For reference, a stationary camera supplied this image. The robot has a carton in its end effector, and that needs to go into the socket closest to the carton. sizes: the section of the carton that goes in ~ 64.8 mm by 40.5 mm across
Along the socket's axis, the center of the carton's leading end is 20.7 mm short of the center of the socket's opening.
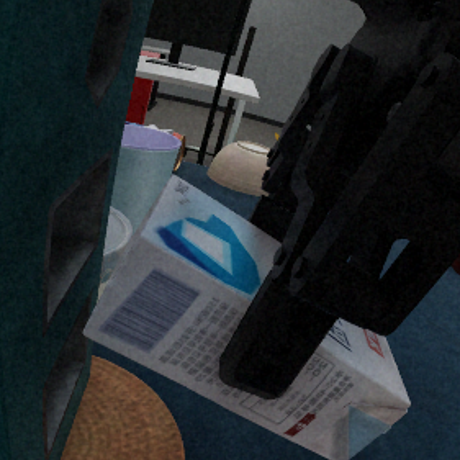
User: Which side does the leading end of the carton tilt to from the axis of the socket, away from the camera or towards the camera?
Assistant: towards
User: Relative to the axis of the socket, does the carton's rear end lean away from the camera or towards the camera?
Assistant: away
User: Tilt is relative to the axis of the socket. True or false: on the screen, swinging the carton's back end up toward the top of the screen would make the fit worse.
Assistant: False
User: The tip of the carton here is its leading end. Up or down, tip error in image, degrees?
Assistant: Up 18°
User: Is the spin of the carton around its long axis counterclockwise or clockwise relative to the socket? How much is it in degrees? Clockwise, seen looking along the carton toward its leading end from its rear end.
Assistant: 0°
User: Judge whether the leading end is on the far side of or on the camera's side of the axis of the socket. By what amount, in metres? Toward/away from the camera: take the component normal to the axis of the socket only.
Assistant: Unclear from this view: somewhere between 0.0190 m to the camera's side and 0.0070 m to the camera's side. I'd look again from closer, or from another side.
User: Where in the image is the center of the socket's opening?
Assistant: (79, 230)
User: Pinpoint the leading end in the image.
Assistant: (130, 243)
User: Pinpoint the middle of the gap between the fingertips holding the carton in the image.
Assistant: (247, 320)
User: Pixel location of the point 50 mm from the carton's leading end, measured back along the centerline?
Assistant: (248, 313)
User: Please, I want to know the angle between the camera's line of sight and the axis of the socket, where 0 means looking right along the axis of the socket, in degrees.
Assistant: 77°
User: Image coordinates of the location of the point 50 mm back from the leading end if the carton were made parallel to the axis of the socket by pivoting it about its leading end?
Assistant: (270, 276)
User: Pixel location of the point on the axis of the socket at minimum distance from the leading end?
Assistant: (133, 241)
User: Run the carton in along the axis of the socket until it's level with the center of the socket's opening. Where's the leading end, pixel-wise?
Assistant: (73, 231)
